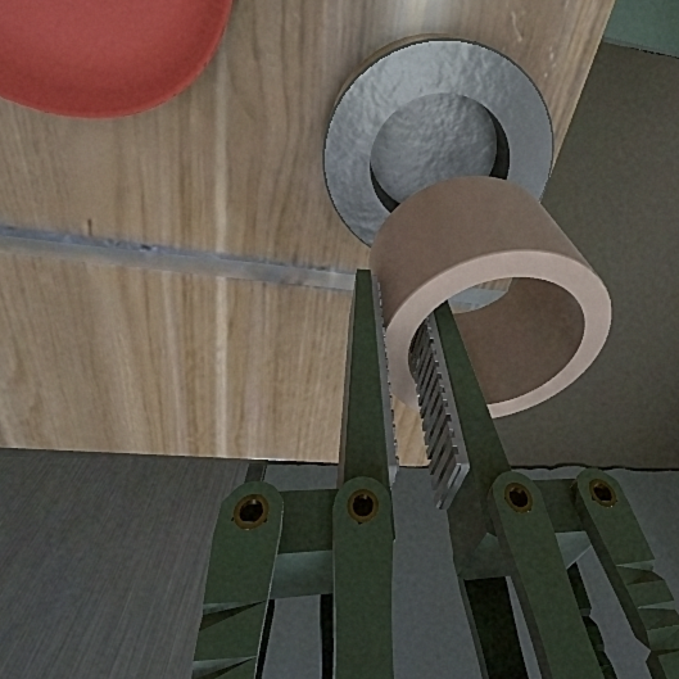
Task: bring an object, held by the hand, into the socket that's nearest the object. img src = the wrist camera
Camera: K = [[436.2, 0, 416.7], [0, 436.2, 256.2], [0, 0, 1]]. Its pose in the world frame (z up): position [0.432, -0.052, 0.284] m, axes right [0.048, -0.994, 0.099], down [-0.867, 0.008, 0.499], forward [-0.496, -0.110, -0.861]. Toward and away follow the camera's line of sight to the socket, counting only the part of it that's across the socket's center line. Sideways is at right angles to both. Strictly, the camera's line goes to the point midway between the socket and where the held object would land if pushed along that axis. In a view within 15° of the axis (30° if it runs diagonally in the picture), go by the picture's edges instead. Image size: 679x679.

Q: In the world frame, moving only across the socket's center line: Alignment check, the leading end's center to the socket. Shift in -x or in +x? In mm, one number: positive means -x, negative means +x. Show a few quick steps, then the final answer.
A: Move right ≈ 7.5 mm, along [0.42, -0.91, 0.00]
Move away from the camera ≈ -10.2 mm, along [-0.91, -0.42, 0.00]
x: 7.5 × 0.42 + -10.2 × -0.91 = 12.4 mm
Final answer: -12.4
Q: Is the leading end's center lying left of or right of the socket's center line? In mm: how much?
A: left, 7.5 mm
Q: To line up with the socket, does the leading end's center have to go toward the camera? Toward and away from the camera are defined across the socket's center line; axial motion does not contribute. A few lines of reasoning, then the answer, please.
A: Leading end at [462, 261], socket at [440, 167]
Gap along the axis ≈ 86.0 mm
Pushed straight in, it lands at [434, 187]
Its miss has a component of 16.3 px away from the camera
Scale that way ≈ 1.6 px/mm
Offset = 16.3 / 1.6 = 10.2 mm
Final answer: yes
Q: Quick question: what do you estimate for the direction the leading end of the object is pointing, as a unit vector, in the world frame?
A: [0.09, 0.06, -0.99]
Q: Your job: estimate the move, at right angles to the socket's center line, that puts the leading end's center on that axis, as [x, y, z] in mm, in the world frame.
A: [12.4, -2.5, 0.0]
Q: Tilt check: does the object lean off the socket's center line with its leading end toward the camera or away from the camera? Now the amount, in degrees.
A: toward, 6°
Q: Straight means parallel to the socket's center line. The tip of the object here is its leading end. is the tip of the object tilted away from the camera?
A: no
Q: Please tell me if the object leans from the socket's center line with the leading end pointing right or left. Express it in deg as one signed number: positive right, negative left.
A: -1
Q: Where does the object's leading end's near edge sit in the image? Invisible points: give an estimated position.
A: [429, 184]
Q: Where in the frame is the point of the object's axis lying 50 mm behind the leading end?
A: [497, 348]
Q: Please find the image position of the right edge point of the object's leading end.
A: [550, 224]
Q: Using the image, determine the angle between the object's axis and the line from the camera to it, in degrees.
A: 39°
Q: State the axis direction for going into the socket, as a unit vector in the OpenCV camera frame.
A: [-0.10, -0.50, 0.86]
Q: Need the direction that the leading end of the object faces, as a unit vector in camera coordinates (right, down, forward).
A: [-0.15, -0.57, 0.81]
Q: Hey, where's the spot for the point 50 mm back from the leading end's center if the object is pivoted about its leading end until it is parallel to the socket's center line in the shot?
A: [490, 339]
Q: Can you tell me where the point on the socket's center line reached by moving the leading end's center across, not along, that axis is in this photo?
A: [471, 234]
